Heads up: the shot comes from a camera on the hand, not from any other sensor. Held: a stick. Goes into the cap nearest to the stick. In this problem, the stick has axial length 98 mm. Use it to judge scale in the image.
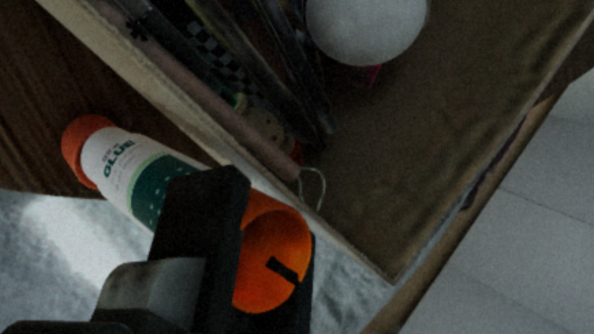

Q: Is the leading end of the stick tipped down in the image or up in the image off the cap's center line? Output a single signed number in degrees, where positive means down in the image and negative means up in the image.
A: 4
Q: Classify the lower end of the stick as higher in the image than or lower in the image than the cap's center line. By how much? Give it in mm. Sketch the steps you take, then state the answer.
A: Leading end at (109, 155), cap at (105, 159)
Gap along the axis ≈ 4.5 mm
Pushed straight in, it lands at (105, 152)
Its miss has a component of 7.3 px up in the image
Scale that way ≈ 2.33 px/mm
Offset = 7.3 / 2.33 = 3.1 mm
=> Higher, 3.1 mm
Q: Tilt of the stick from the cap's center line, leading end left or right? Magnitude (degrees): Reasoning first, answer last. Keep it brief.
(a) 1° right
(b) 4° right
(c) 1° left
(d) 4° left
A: Leading end at (109, 155)
50 mm back along its center line: (169, 194)
If it were straight, that would be at (158, 208)
The difference has a component of 11.9 px right
At about 3.02 px/mm, that's 11.9 / 3.02 = 3.9 mm
Its tail end leans asin(3.9 / 50) = 4° that way, so its leading end points left
=> d
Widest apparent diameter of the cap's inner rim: 60 px
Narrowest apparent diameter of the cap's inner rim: 52 px
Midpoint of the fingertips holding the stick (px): (243, 205)
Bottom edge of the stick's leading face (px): (110, 184)
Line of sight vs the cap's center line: 26°
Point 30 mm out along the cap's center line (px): (131, 187)
